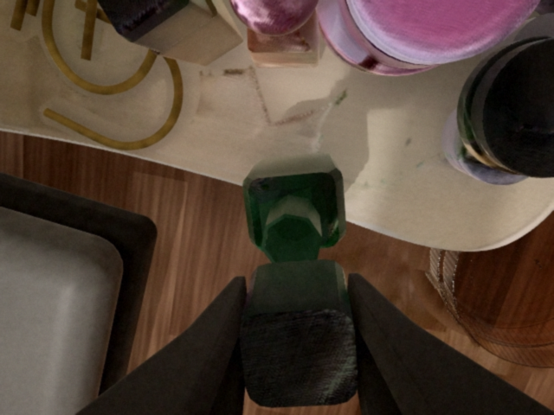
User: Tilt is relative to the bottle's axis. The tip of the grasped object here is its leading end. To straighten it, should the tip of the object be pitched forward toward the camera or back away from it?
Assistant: The tip should be pitched forward toward the camera.

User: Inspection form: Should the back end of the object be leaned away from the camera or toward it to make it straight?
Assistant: The back end should be leaned 4° away from the camera.

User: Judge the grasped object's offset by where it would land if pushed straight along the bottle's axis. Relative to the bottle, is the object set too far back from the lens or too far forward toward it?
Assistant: Too far back from the lens, 9.7 mm.

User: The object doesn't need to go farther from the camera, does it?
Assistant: No, it doesn't.

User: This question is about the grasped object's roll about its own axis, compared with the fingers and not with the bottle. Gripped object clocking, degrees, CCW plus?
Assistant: +3°

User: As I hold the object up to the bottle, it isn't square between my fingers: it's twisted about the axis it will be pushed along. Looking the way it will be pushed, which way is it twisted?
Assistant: Counterclockwise

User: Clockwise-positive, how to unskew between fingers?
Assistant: +3°

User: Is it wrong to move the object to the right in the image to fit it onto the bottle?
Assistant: Yes
